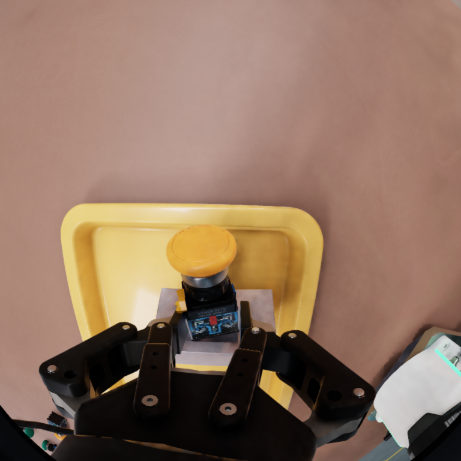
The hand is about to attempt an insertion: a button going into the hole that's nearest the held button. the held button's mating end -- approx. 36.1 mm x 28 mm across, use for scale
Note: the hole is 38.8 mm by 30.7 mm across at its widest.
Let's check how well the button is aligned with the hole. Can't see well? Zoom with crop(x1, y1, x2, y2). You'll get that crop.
crop(100, 200, 280, 380)
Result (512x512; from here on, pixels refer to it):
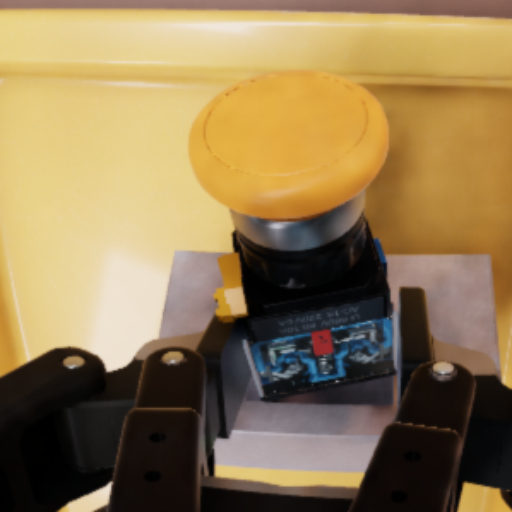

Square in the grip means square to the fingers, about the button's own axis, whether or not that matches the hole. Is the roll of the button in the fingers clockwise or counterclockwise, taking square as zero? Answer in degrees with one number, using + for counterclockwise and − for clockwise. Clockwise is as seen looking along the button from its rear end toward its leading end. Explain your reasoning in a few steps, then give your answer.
Across its leading end, its midline runs from (254, 357) to (386, 332)
Square in the fingers, that would run from (254, 343) to (388, 346)
So it's rolled about 15° counterclockwise
So: +15

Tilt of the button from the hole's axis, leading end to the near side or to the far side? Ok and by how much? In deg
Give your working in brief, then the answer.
If it were straight, the button would be seen about 23° from end-on
It's seen about 33° from end-on
Its rear end leans 33 - 23 = 10° to the far side, so its leading end points to the near side
So: 10° to the near side

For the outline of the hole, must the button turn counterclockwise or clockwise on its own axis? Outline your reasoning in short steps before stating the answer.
Across its leading end, its midline runs from (254, 357) to (386, 332)
Matched to the hole, that would run from (254, 343) to (388, 345)
So it's rolled about 14° counterclockwise
So: Clockwise

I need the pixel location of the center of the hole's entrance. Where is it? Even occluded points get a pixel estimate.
(321, 351)

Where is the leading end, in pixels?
(320, 345)

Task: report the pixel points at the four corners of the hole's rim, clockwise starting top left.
(256, 299), (393, 302), (393, 405), (246, 401)

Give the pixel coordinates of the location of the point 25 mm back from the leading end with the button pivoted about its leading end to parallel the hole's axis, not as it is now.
(312, 306)

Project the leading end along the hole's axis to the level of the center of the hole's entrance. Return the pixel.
(321, 350)

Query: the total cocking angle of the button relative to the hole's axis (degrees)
11
